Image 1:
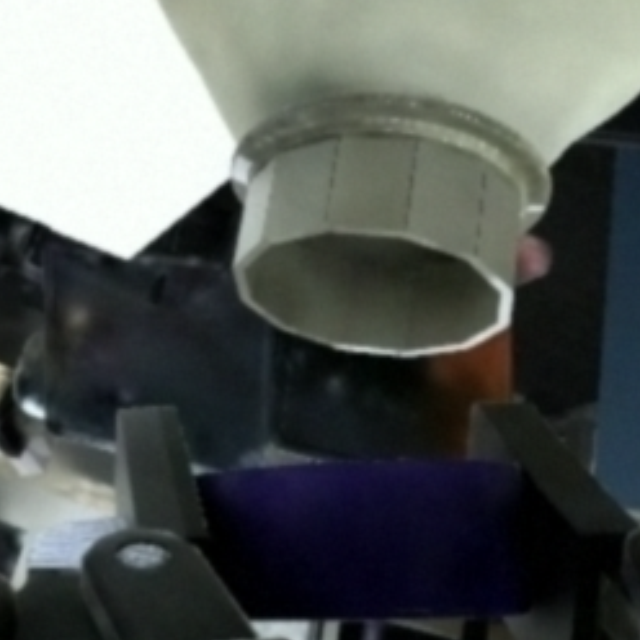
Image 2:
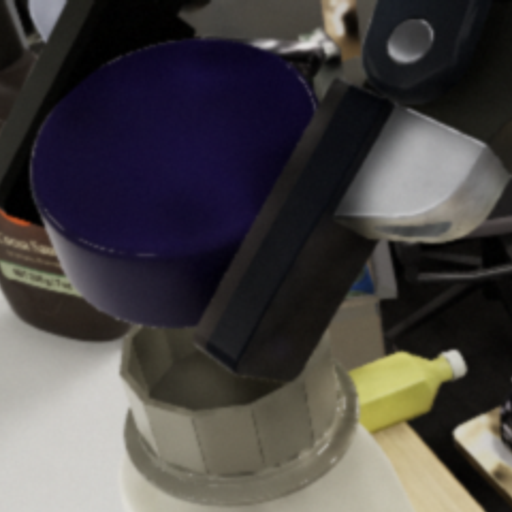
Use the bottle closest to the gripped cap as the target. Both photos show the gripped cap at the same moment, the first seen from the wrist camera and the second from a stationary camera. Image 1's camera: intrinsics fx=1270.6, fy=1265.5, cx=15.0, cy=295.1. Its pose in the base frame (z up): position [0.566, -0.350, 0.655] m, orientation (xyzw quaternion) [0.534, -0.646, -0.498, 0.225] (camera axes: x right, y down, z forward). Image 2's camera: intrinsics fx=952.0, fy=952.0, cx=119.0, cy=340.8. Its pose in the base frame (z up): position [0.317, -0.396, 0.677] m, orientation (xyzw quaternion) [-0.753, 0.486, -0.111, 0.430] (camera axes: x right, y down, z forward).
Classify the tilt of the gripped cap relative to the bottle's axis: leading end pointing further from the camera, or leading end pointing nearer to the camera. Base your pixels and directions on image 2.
Further
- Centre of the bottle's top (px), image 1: (369, 296)
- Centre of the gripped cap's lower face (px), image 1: (339, 473)
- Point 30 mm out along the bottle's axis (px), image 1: (337, 518)
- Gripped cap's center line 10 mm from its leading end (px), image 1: (345, 557)
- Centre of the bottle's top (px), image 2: (222, 341)
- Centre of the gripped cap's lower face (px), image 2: (190, 216)
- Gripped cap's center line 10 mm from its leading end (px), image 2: (177, 172)
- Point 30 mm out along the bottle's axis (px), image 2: (184, 185)
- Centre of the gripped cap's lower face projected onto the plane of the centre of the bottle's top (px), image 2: (220, 340)
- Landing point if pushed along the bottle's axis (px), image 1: (366, 295)
